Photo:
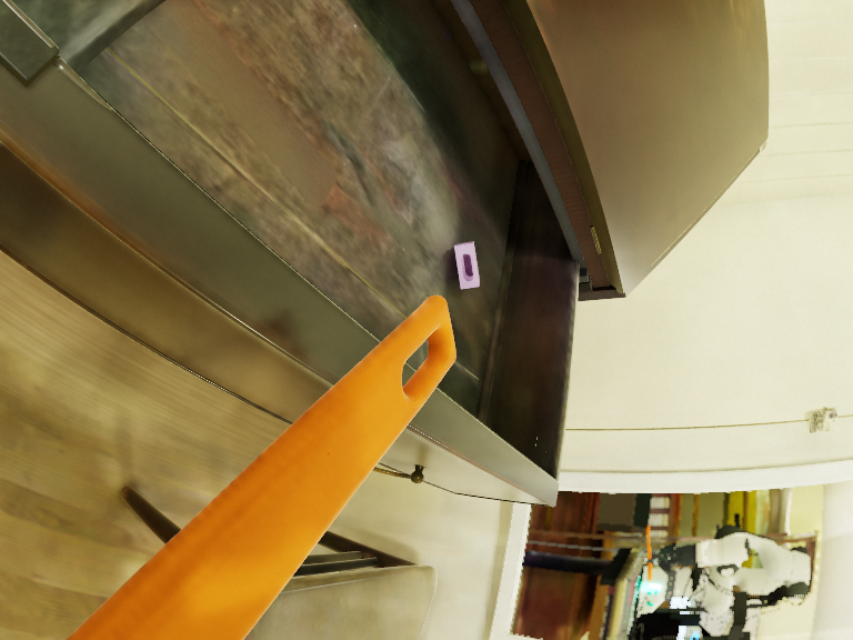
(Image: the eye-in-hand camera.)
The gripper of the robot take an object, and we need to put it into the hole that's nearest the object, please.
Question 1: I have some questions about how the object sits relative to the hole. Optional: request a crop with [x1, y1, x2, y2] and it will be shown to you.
[310, 200, 630, 520]
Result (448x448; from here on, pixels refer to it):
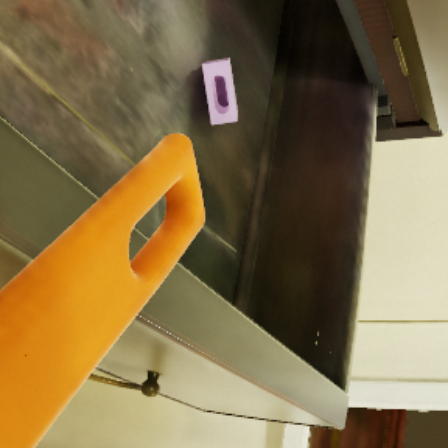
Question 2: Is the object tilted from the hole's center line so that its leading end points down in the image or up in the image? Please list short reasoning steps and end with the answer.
Leading end at (188, 178)
50 mm back along its center line: (71, 317)
If it were straight, that would be at (153, 264)
The difference has a component of 66.1 px down in the image
At about 6.84 px/mm, that's 66.1 / 6.84 = 9.7 mm
Its back end leans asin(9.7 / 50) = 11° that way, so its leading end points up in the image
=> Up
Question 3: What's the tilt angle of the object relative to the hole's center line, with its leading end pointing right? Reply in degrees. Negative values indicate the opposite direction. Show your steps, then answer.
Leading end at (188, 178)
50 mm back along its center line: (71, 317)
If it were straight, that would be at (153, 264)
The difference has a component of 88.7 px left
At about 7.34 px/mm, that's 88.7 / 7.34 = 12.1 mm
Its back end leans asin(12.1 / 50) = 14° that way, so its leading end points right
=> 14
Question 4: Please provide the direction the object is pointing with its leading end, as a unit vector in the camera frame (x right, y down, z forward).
[0.36, -0.38, 0.85]
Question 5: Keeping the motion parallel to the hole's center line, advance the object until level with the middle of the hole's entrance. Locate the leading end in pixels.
(222, 92)
